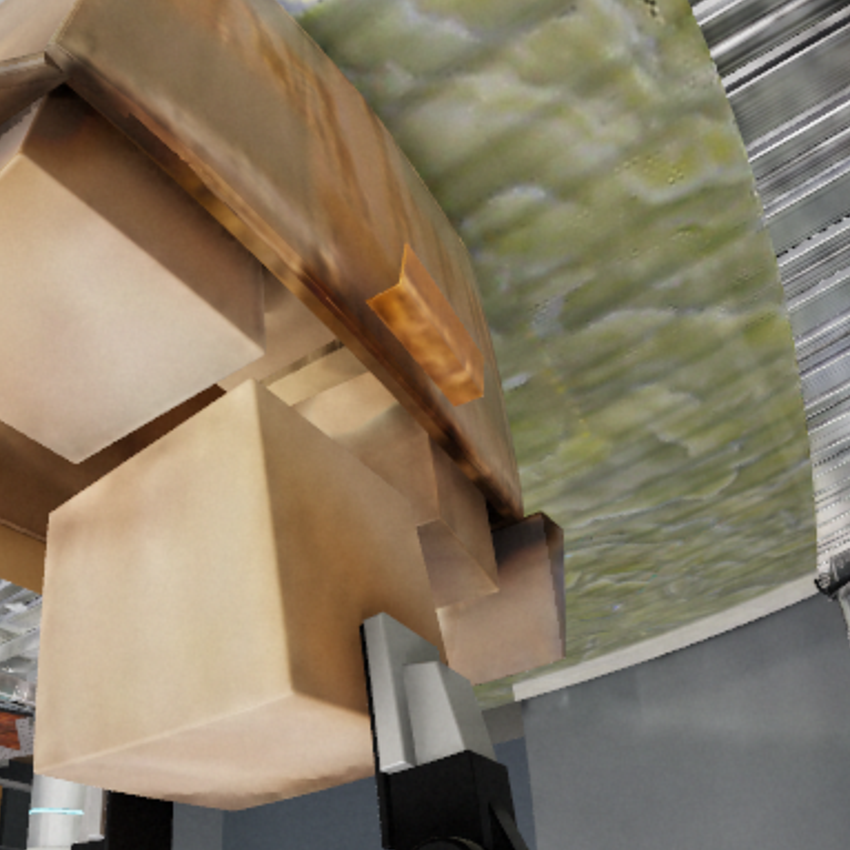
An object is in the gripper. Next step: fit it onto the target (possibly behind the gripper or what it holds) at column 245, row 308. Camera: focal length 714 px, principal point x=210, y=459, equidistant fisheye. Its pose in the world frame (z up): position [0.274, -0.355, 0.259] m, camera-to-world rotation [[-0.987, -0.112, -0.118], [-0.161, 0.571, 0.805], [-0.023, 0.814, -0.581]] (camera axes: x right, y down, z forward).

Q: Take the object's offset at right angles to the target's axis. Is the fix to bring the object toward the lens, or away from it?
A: Away from the lens, 7.5 mm.
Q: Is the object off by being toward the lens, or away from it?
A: Toward the lens, 7.5 mm.
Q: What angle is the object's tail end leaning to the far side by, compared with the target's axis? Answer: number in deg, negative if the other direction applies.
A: -4
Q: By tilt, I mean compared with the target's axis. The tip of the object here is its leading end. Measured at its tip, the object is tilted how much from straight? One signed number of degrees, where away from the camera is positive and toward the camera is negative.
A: +4°
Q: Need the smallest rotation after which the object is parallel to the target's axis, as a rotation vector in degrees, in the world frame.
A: [-4, 4, 0]
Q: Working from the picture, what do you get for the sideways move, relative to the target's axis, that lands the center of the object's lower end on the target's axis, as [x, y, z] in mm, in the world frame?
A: [-4.8, 6.7, 0.0]
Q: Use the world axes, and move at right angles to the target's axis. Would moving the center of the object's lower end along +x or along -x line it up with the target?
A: -x
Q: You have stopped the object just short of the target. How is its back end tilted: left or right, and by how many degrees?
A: Right, 4°
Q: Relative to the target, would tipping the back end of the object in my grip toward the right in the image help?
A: No
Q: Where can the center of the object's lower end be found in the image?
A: x=232, y=507
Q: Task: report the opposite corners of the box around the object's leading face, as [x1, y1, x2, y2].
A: [48, 372, 409, 595]
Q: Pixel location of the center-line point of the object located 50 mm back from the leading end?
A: x=250, y=733
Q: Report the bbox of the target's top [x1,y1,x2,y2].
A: [107, 193, 381, 398]
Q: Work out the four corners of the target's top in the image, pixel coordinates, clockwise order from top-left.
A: x=107, y=303, x=263, y=193, x=381, y=317, x=232, y=398
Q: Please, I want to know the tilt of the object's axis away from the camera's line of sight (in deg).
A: 55°
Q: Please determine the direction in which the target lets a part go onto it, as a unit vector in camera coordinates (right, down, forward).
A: [0.02, -0.81, 0.58]
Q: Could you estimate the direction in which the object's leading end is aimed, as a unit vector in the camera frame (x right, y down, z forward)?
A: [-0.05, -0.77, 0.63]
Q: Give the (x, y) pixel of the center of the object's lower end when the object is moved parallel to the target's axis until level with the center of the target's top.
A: x=233, y=289
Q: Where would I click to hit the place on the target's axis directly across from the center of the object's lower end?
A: x=247, y=524
